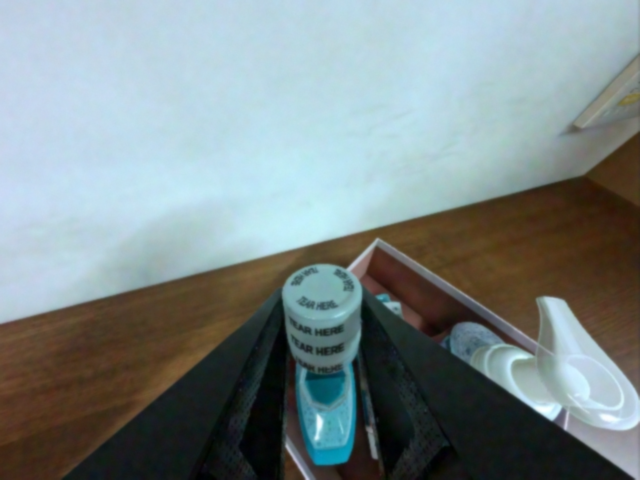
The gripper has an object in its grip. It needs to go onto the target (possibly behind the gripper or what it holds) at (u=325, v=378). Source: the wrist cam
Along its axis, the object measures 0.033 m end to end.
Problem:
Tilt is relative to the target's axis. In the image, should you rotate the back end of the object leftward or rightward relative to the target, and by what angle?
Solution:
Rightward, 2°

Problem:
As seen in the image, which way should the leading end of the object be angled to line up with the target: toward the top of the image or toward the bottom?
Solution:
top

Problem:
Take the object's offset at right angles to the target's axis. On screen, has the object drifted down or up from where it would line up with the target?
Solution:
Up

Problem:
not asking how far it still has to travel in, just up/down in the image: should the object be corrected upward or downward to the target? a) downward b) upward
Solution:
a

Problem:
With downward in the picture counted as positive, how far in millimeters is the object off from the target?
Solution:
-14.7 mm
